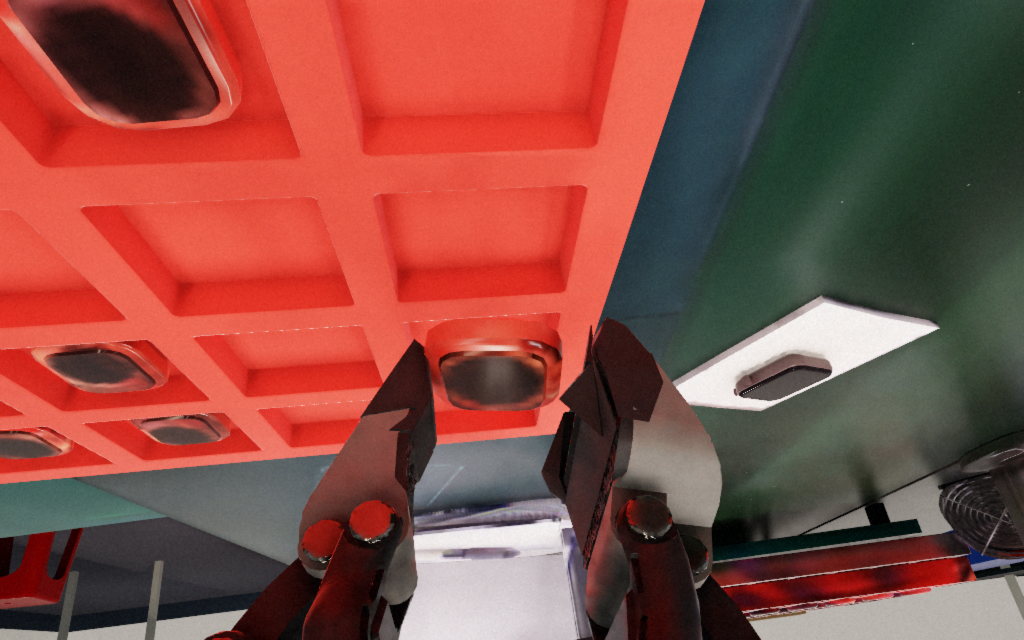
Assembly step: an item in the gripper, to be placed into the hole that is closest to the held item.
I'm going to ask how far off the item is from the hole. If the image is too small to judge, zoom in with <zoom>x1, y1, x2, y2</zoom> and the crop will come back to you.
<zoom>320, 50, 760, 490</zoom>
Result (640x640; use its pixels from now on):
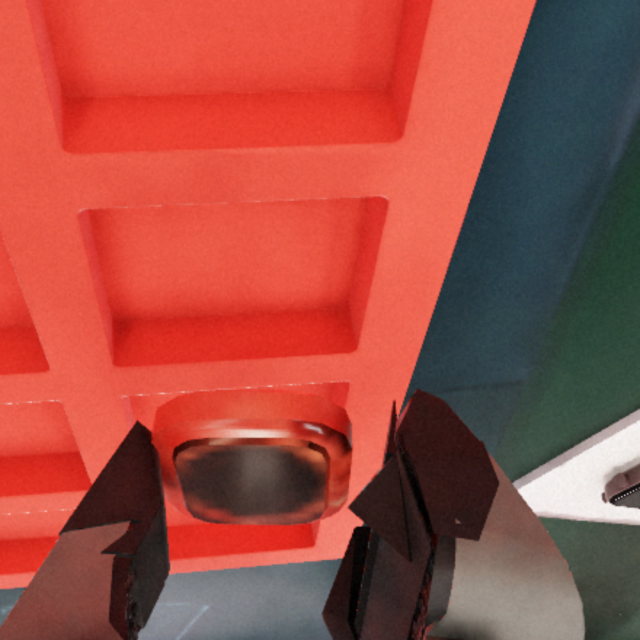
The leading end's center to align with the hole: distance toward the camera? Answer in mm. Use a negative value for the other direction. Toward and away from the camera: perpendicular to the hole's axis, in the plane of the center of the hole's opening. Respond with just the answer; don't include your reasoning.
1
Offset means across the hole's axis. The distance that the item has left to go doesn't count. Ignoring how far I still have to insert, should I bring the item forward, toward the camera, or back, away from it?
I should bring it forward.
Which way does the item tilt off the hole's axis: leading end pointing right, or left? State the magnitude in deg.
Right, 8°
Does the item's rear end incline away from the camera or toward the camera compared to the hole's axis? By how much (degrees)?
Toward, 3°
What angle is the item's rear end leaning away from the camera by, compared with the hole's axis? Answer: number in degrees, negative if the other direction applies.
-3
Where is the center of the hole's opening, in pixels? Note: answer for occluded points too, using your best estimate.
(236, 292)
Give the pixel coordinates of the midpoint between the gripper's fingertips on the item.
(258, 453)
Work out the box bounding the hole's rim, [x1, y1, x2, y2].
[77, 194, 399, 370]
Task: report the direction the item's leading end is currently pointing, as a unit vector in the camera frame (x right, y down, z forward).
[0.02, -0.86, 0.51]
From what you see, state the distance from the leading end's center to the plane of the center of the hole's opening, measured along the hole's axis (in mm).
30 mm
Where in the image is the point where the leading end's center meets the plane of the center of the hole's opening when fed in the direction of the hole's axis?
(238, 294)
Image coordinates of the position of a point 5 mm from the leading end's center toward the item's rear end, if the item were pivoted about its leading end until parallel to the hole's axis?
(258, 464)
